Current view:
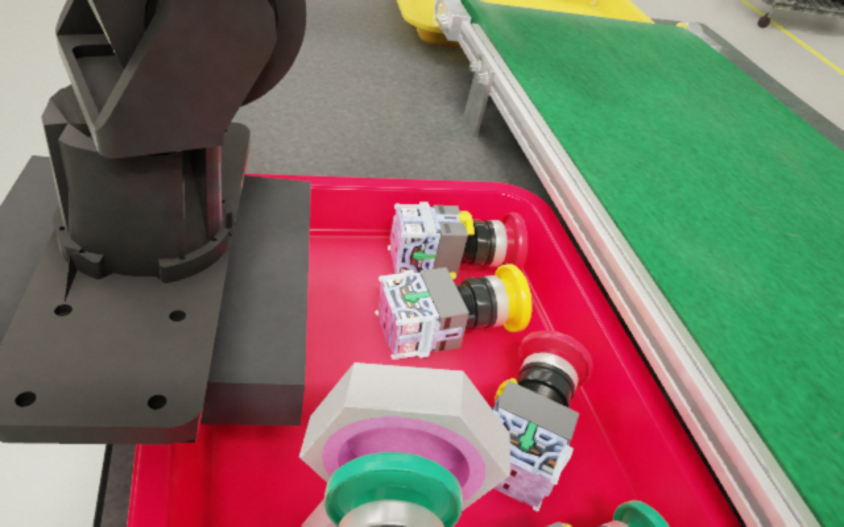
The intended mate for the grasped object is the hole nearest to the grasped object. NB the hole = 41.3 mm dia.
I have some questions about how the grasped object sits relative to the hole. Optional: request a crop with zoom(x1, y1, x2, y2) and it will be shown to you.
zoom(260, 277, 510, 527)
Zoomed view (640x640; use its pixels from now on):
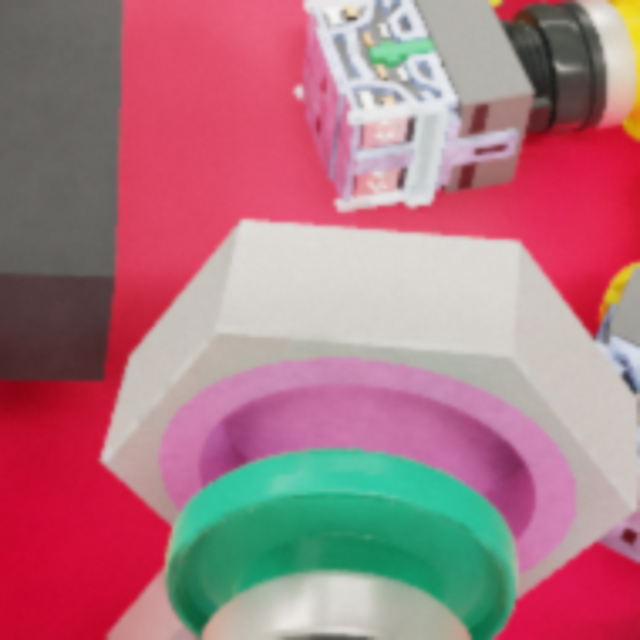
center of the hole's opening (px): [366, 488]
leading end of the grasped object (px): [344, 531]
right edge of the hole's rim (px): [534, 511]
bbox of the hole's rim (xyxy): [198, 384, 535, 579]
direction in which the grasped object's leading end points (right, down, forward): [0.02, -0.62, 0.79]
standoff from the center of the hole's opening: 10.8 mm
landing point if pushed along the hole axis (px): [356, 449]
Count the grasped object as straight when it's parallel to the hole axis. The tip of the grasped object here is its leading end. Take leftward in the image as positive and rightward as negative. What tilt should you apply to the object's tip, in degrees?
-4°
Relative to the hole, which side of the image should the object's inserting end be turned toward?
Right
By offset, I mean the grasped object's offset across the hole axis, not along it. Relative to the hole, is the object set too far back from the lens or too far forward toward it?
Too far forward toward the lens, 7.8 mm.
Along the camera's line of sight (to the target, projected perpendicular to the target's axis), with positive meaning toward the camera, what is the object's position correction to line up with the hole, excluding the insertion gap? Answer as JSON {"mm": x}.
{"mm": -7.8}
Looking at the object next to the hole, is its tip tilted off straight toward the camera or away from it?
Its tip is tilted off away from the camera.
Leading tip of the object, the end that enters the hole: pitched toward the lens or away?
Away
